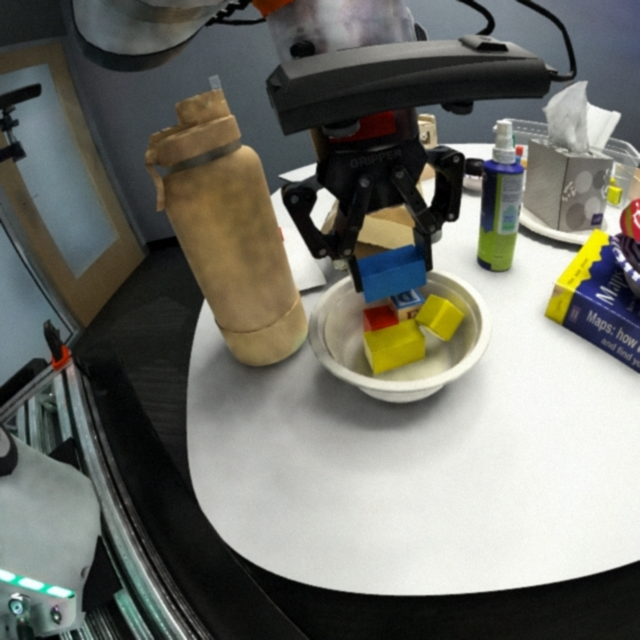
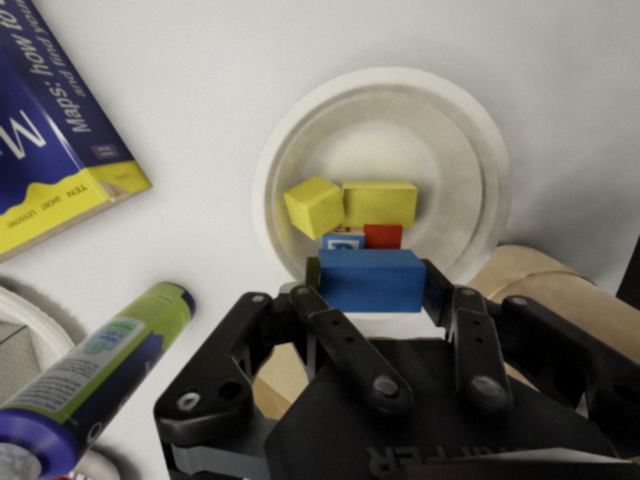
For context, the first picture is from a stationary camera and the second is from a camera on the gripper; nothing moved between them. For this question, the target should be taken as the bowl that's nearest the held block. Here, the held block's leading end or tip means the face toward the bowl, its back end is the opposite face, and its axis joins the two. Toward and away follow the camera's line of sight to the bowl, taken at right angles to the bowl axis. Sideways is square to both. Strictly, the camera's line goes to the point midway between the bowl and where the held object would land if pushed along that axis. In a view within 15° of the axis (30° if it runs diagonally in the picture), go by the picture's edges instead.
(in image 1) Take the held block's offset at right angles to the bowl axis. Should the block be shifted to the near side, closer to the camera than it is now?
Yes
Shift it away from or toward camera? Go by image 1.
Toward
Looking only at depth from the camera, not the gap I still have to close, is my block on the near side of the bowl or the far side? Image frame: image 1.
It's on the far side.
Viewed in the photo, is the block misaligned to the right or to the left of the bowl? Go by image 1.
Left
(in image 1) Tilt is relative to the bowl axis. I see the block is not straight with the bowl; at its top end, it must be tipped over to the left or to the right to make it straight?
It must be tipped to the right.
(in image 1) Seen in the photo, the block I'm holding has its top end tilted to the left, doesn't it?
Yes
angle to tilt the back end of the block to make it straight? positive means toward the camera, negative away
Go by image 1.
-3°
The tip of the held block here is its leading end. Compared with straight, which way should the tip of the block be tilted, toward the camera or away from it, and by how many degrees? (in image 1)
Toward the camera, 3°
